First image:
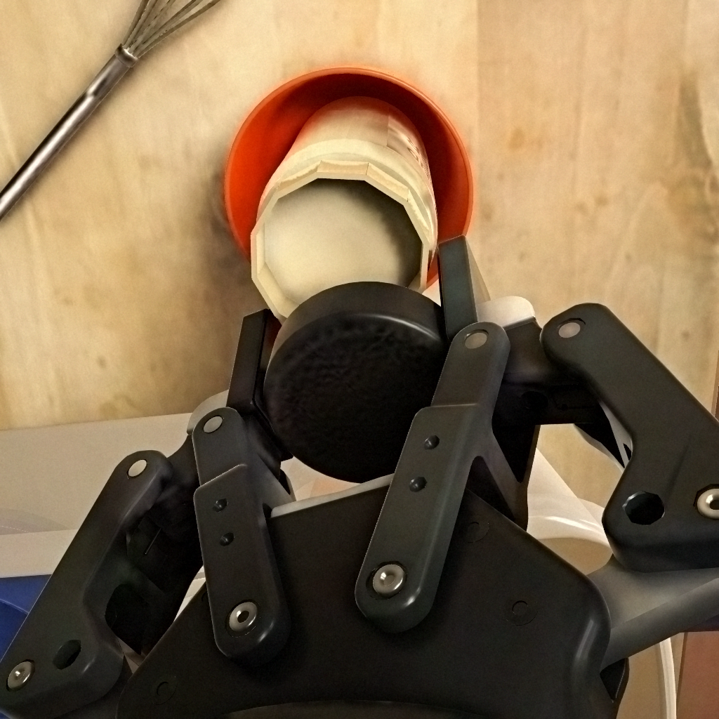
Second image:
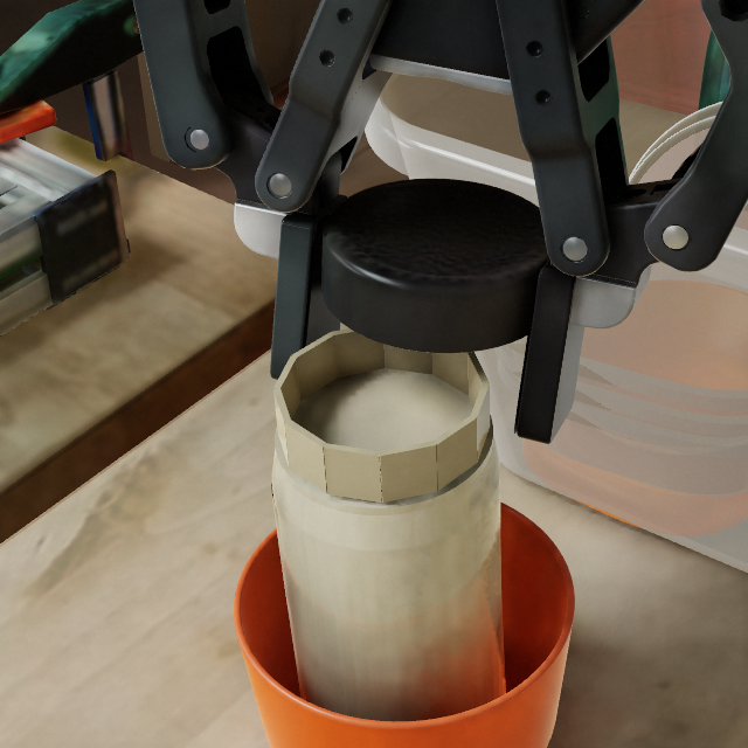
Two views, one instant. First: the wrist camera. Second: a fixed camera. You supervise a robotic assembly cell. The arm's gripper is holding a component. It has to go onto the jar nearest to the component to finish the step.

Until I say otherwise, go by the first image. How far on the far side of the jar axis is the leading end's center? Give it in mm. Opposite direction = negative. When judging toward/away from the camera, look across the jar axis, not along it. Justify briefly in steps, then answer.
The first image: leading end at (370,369), jar at (339,261)
The second image: leading end at (437,293), jar at (381,385)
Let g be the gap along the axis, d the offset away from the first image's camera, and s the offset to the right in the first image
s ≈ 11.5 mm
In the first image it looks 23.4 mm out along the axis: 0.35 g + 0.93 d - 0.08 s = 23.4
In the second image it looks 18.4 mm out along the axis: 0.79 g + 0.36 d + 0.5 s = 18.4
Solving: g = 4.9 mm, d = 24.3 mm
Answer: 24.3
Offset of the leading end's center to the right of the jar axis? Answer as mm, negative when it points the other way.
11.5
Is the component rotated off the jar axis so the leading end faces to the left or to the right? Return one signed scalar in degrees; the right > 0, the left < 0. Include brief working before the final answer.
Leading end at (370,369)
10 mm back along its center line: (369,393)
If it were straight, that would be at (369,388)
The difference has a component of 0.9 px to the right
At about 4.29 px/mm, that's 0.9 / 4.29 = 0.2 mm
Its tail end leans asin(0.2 / 10) = 1° that way, so its leading end points to the left
Answer: -1
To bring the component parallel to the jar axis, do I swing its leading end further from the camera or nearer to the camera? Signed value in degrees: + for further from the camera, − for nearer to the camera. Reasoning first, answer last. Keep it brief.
If it were straight, the component would be seen about 27° from end-on
It's seen about 35° from end-on
Its tail end leans 35 - 27 = 8° further from the camera, so its leading end points nearer to the camera
Answer: 8
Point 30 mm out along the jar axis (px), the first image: (327,311)
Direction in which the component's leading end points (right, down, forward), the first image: [0.06, -0.56, 0.83]
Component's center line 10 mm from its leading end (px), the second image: (441,251)
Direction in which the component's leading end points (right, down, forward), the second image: [-0.04, 0.85, 0.53]
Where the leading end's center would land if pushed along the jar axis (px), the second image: (438,313)
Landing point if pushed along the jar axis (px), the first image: (371,359)
